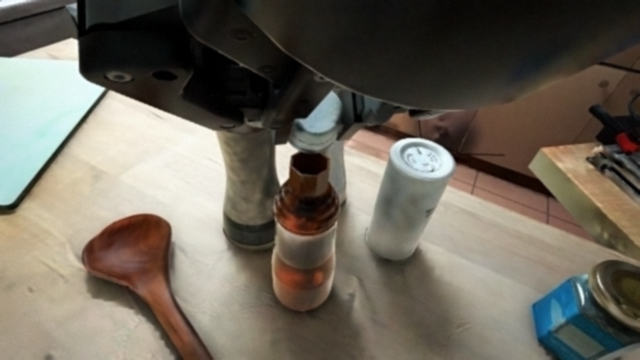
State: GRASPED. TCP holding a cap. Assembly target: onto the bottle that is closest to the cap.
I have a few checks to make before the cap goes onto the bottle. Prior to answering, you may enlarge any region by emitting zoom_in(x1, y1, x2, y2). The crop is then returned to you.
zoom_in(250, 40, 400, 190)
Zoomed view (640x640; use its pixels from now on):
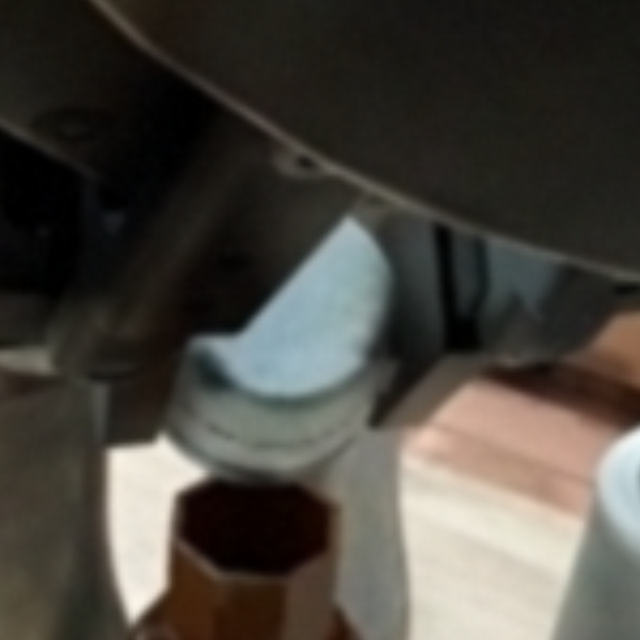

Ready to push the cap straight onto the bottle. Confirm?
No. Swing the cap's top 6° left and 26° to the far side, pivoting on its bottom. Shift the cap 0.9 mm right and 4.3 mm to the near side. Then guide it straight on.
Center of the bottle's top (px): (256, 522)
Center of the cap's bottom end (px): (258, 378)
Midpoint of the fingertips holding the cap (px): (253, 358)
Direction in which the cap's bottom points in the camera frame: [-0.16, 0.31, 0.94]
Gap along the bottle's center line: 20.6 mm
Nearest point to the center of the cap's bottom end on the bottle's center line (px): (264, 399)
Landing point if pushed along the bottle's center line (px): (250, 501)
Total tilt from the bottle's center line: 27°
